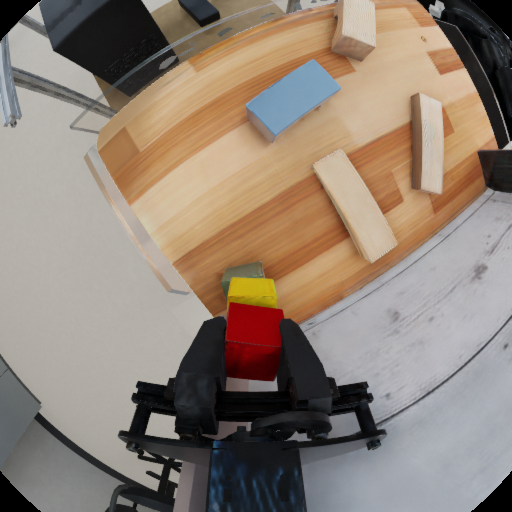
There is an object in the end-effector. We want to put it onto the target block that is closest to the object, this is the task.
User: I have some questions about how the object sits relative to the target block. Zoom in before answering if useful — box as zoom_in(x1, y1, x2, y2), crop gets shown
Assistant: zoom_in(210, 270, 310, 370)
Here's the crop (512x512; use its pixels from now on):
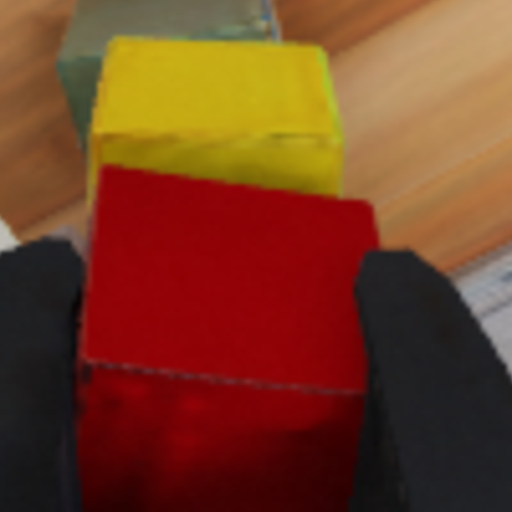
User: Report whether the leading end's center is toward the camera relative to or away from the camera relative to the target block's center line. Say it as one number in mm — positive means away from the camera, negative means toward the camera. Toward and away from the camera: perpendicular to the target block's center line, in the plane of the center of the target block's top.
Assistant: 0
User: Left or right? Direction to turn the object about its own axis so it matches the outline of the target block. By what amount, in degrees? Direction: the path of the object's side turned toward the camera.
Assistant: Left, 8°
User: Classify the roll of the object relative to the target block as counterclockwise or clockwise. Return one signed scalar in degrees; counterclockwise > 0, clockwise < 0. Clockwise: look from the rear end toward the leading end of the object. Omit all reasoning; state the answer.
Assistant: -8
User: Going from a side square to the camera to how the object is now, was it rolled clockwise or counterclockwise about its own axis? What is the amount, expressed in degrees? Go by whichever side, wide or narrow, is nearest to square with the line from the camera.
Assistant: Clockwise, 11°
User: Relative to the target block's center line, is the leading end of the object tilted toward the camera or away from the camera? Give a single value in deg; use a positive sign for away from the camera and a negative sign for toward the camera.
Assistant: -8
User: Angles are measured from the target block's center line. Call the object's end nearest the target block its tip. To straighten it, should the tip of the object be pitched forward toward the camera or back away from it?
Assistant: The tip should be pitched back away from the camera.
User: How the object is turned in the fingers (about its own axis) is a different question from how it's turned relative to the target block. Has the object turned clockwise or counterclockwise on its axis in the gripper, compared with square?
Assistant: Clockwise
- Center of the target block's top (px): [213, 247]
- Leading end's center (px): [213, 278]
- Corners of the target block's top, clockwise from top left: [88, 131], [349, 140], [327, 349], [90, 341]
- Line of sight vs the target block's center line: 32°
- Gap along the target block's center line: 6 mm
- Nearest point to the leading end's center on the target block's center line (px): [213, 276]
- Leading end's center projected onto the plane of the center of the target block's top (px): [213, 250]
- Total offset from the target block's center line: 0 mm
